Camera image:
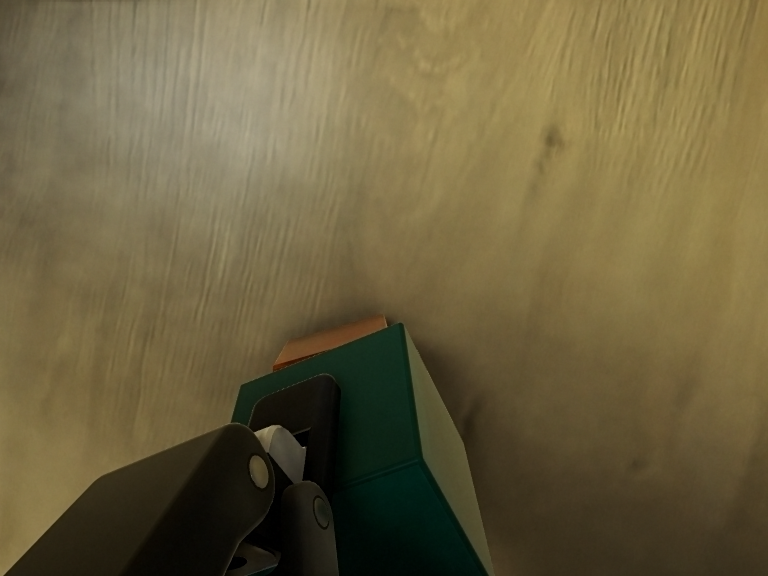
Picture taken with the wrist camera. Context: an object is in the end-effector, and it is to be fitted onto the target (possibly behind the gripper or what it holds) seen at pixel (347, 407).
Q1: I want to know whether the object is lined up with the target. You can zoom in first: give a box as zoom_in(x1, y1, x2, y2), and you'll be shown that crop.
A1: zoom_in(130, 226, 480, 576)
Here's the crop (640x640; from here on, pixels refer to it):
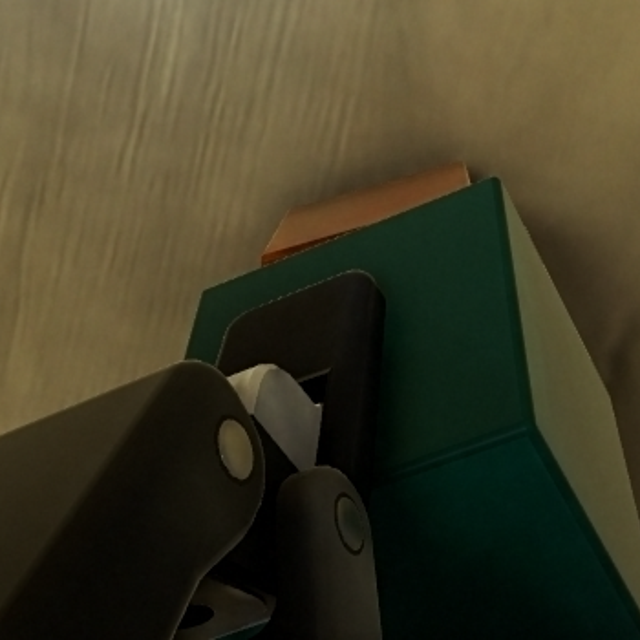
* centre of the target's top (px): (396, 331)
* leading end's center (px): (414, 345)
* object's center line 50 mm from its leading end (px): (414, 627)
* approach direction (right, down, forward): [-0.04, -0.12, 0.99]
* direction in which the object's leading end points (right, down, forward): [-0.04, -0.48, 0.87]
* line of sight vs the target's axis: 19°
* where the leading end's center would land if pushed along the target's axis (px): (415, 319)
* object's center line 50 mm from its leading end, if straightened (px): (411, 495)

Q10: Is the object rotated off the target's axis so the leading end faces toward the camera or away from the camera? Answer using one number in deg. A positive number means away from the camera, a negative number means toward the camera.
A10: -22

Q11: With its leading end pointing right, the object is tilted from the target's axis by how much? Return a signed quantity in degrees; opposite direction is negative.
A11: -1

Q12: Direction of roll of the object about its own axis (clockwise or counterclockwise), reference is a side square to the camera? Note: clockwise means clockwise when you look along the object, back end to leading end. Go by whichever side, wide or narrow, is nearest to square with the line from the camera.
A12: counterclockwise

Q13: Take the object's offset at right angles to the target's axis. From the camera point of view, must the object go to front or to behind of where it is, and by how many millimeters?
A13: To behind, 2.3 mm

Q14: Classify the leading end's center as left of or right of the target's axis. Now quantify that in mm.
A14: right, 3.1 mm

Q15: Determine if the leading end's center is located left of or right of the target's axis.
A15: right

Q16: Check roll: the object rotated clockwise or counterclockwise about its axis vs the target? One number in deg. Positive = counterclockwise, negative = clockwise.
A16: 9

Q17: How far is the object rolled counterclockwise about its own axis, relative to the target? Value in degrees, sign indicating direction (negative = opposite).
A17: 9
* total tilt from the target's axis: 22°
